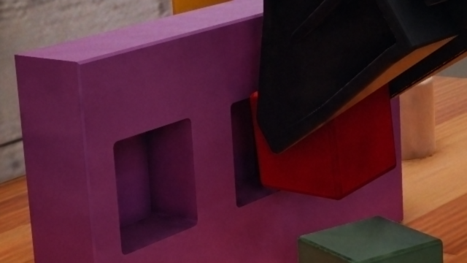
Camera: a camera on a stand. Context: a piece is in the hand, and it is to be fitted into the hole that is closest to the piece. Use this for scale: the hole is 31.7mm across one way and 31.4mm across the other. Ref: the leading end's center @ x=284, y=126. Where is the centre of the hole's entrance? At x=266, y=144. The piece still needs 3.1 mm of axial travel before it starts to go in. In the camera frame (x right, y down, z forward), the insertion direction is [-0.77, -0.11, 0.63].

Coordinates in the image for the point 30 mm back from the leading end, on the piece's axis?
x=365, y=136

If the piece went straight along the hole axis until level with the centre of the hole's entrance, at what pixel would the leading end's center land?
x=276, y=124

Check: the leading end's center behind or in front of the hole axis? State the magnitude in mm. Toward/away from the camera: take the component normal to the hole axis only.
behind, 3 mm

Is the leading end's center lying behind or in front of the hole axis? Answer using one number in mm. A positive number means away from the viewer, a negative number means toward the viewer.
+3

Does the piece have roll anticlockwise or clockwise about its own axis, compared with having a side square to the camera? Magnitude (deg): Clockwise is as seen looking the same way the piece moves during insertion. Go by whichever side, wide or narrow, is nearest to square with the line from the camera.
anticlockwise, 23.0°

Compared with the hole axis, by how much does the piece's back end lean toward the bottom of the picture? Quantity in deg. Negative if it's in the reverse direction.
-0.1

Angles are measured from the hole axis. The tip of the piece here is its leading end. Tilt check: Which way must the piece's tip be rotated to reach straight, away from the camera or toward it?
The tip must be rotated 2.0° toward the camera.

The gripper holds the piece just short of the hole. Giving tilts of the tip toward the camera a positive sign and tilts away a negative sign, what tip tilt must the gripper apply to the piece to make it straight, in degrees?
+2.0°

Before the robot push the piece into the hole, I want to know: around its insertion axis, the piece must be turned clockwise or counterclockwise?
Clockwise

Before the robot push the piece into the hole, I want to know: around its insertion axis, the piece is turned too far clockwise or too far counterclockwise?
Too far counterclockwise

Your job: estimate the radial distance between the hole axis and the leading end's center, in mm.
7 mm
